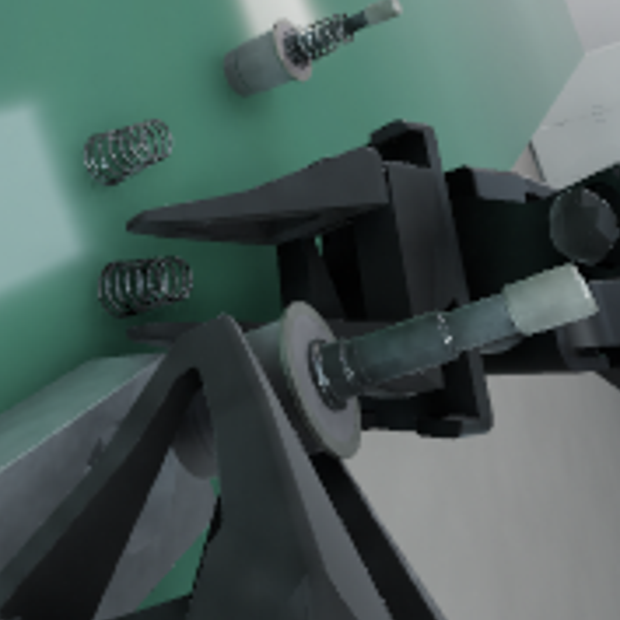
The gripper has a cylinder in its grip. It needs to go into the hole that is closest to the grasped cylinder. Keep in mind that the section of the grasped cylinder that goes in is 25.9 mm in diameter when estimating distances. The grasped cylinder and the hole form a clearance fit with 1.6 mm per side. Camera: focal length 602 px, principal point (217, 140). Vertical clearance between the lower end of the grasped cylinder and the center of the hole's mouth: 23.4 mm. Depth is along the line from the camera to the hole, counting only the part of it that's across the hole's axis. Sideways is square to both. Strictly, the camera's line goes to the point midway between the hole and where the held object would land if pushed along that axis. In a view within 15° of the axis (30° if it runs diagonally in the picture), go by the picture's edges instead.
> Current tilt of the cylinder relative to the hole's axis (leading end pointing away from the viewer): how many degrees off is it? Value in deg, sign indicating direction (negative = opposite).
-7.0
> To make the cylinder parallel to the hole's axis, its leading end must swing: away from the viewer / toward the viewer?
Away
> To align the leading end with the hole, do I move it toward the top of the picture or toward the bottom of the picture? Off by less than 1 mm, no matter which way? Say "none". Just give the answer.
Down
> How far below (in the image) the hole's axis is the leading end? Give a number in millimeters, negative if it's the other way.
-13
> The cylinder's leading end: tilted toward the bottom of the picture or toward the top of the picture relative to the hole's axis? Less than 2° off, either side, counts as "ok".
Down
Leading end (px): (195, 418)
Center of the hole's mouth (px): (132, 482)
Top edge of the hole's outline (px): (137, 415)
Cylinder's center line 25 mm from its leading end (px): (292, 386)
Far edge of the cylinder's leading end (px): (225, 423)
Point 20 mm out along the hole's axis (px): (193, 487)
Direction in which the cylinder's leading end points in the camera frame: [-0.81, 0.44, 0.37]
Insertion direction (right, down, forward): [-0.76, 0.28, 0.59]
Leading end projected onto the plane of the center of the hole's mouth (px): (125, 419)
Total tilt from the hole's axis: 16.0°
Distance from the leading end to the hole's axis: 14 mm
